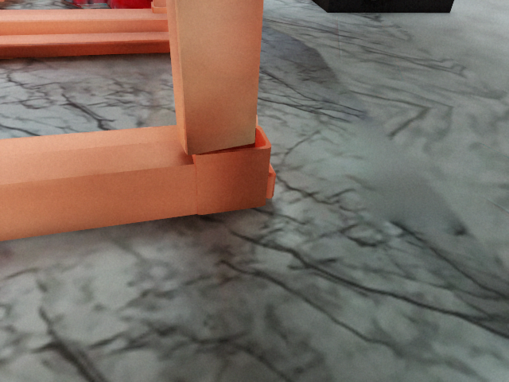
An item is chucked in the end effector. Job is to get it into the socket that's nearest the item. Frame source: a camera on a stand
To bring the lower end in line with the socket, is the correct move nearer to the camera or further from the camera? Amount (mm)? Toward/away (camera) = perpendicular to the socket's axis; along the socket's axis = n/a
3 mm further

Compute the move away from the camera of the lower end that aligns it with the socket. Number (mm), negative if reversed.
3

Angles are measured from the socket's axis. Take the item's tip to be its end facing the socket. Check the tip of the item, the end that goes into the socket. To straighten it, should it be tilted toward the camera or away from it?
Toward the camera

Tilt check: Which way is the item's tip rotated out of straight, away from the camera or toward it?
The tip is rotated 1.6° away from the camera.

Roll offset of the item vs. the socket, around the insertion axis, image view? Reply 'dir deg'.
ccw 7.1

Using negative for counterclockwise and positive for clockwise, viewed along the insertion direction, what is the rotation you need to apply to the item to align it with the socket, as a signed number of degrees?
+7.1°

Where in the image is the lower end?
(216, 138)

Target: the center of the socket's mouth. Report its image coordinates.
(229, 139)

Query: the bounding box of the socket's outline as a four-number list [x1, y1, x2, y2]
[191, 126, 268, 153]

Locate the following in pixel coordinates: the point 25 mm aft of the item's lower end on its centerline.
(215, 93)

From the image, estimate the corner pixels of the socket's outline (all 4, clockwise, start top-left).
(191, 132), (257, 126), (268, 146), (197, 153)

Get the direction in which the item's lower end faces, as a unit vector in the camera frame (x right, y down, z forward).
[-0.05, 0.76, 0.65]

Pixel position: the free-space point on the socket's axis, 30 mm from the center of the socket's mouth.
(230, 85)

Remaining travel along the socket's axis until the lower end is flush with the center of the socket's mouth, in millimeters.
2 mm

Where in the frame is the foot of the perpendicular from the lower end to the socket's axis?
(229, 135)

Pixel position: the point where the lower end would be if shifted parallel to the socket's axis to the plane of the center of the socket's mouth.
(216, 142)
